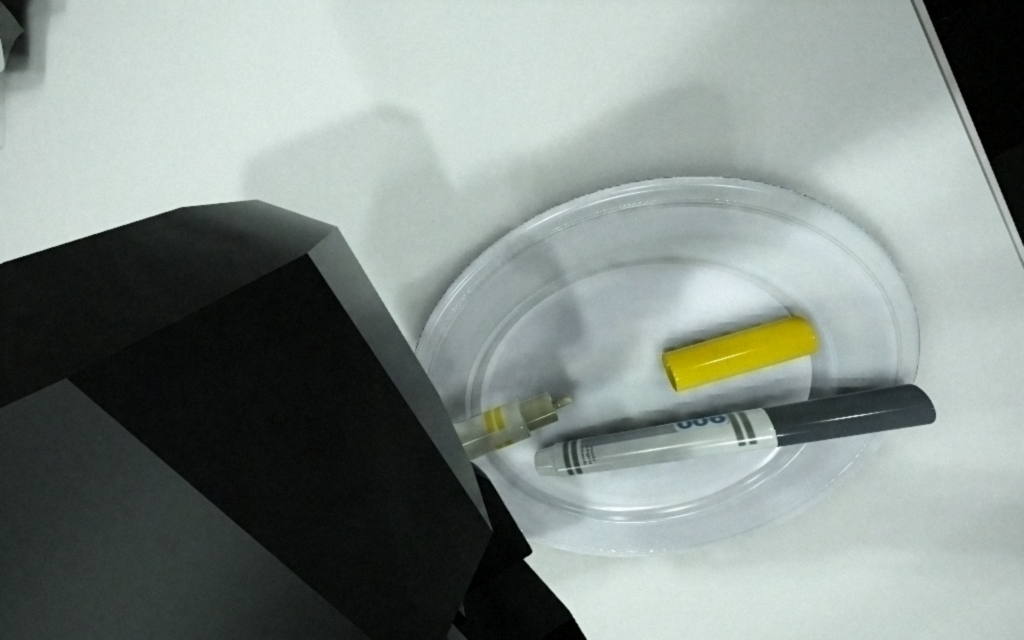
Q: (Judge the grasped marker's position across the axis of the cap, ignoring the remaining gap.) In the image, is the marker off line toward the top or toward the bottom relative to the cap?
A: Toward the top
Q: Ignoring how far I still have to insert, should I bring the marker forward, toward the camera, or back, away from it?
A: I should bring it back.
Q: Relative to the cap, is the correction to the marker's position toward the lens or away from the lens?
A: Away from the lens
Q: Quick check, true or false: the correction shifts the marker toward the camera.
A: False
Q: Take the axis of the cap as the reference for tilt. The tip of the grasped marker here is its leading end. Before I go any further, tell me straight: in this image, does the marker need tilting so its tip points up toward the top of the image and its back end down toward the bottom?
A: No
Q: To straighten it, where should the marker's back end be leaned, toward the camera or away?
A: It should be leaned away from the camera.
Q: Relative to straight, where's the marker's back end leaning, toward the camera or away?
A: It's leaning toward the camera.
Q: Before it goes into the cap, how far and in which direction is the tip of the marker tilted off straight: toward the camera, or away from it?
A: 7° away from the camera
